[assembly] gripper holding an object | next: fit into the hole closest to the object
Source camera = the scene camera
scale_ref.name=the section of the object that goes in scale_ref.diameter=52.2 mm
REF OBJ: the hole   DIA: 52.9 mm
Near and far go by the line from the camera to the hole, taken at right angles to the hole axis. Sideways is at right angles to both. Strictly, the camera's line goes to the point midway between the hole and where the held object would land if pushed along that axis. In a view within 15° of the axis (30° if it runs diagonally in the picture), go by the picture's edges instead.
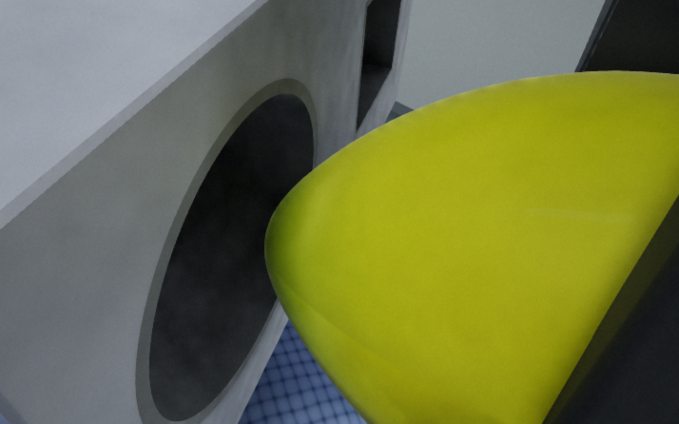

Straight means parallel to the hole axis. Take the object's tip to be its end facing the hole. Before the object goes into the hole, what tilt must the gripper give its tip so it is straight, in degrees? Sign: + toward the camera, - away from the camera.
+5°
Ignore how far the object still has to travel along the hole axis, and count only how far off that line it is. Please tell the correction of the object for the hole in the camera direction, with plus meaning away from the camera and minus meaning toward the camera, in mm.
+2.1 mm
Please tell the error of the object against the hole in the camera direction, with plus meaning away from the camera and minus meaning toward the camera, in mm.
-2.1 mm
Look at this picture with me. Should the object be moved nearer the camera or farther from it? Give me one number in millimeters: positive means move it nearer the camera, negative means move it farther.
-2.1 mm
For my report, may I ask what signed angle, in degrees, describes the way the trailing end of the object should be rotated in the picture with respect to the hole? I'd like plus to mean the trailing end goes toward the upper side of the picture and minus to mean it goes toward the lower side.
-8°
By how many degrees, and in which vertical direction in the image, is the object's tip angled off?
8° down
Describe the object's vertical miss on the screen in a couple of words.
Too far up
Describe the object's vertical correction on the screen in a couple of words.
Move it down
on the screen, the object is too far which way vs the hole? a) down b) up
b
